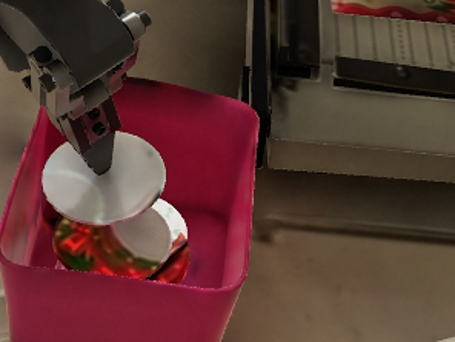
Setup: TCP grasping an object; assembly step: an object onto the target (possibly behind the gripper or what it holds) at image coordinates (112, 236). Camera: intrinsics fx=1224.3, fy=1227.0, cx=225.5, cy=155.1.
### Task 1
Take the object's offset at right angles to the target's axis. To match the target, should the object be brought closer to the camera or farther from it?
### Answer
Closer

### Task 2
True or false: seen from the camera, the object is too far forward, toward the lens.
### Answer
False

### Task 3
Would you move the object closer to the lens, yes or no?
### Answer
Yes

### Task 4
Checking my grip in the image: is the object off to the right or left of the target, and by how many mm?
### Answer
Left, 5.0 mm

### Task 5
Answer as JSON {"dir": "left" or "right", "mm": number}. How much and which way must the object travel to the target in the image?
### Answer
{"dir": "right", "mm": 5.0}

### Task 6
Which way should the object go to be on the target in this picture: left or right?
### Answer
right

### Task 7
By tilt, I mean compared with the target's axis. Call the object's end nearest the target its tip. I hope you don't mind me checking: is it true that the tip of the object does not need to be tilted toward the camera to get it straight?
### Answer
No

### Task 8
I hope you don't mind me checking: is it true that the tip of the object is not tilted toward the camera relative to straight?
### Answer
Yes

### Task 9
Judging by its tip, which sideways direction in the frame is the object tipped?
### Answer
Right

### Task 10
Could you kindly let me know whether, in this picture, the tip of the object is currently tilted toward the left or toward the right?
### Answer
The tip is tilted toward the right.

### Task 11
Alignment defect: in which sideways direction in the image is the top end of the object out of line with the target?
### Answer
Left
